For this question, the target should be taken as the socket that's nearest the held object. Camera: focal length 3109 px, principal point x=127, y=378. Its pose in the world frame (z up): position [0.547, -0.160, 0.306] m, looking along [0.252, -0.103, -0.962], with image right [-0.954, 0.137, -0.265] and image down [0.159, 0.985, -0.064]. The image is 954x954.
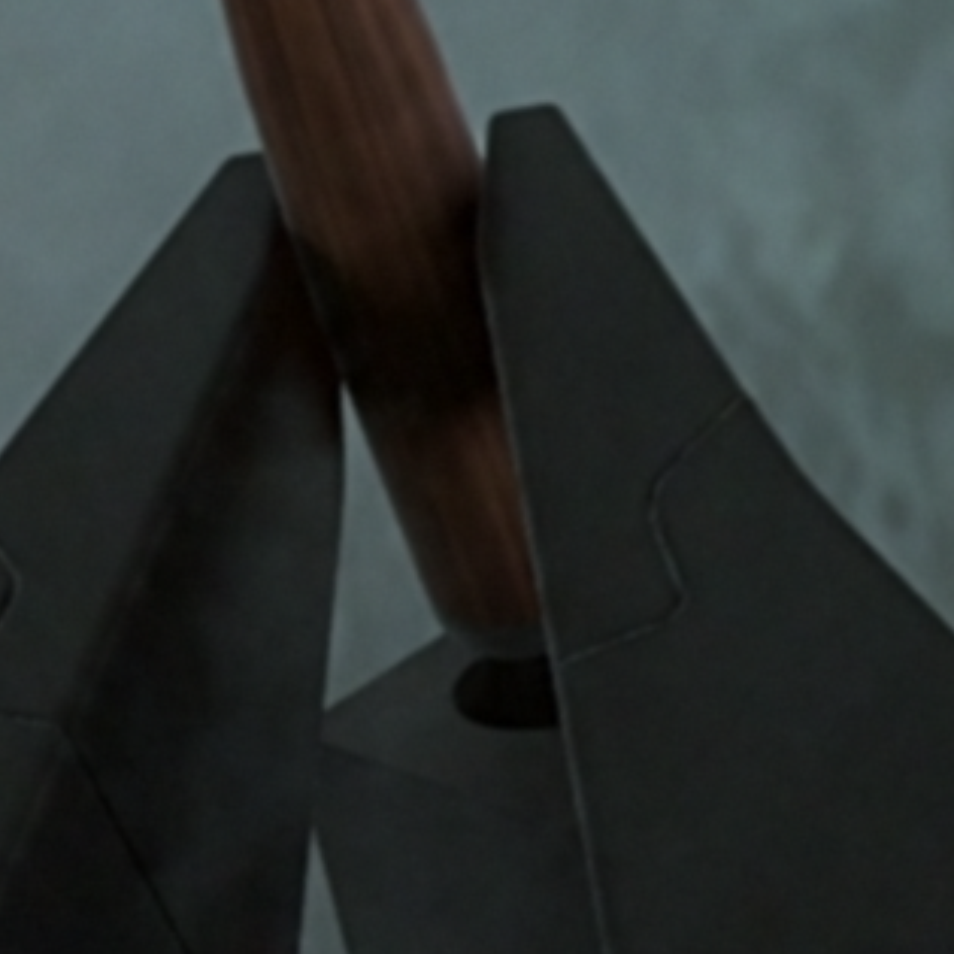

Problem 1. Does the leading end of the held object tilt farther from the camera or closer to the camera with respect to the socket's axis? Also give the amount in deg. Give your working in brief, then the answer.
If it were straight, the held object would be seen about 63° from end-on
It's seen about 32° from end-on
Its rear end leans 63 - 32 = 31° closer to the camera, so its leading end points farther from the camera
Answer: farther, 31°
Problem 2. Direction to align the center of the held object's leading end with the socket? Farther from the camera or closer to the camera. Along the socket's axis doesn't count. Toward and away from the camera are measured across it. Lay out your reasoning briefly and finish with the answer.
Leading end at x=525, y=592, socket at x=549, y=678
Gap along the axis ≈ 5.6 mm
Pushed straight in, it lands at x=542, y=668
Its miss has a component of 11.6 px farther from the camera
Scale that way ≈ 7.38 px/mm
Offset = 11.6 / 7.38 = 1.6 mm
Answer: closer
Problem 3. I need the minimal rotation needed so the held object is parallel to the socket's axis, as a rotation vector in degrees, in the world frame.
[32, 1, 1]
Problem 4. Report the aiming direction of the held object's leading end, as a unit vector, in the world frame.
[0.02, 0.51, -0.86]
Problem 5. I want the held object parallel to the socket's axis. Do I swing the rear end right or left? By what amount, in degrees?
right, 3°
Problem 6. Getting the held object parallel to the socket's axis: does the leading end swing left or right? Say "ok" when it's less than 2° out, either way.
left
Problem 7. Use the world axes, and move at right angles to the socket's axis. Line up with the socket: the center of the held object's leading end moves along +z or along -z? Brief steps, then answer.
Move right ≈ 0.3 mm, along [-0.99, -0.07, -0.14]
Move farther from the camera ≈ -1.6 mm, along [0.16, -0.46, -0.87]
z: 0.3 × -0.14 + -1.6 × -0.87 = 1.4 mm
Answer: +z
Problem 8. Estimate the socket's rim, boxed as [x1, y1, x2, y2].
[451, 629, 648, 730]
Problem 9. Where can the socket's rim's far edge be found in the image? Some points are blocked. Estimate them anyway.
x=538, y=633
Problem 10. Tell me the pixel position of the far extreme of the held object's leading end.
x=505, y=520
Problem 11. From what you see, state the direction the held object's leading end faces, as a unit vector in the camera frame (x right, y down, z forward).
[0.28, 0.56, 0.78]
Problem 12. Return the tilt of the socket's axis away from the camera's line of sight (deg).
62°
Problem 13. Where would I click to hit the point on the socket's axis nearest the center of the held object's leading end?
x=531, y=602
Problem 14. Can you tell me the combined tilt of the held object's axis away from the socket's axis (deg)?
32°
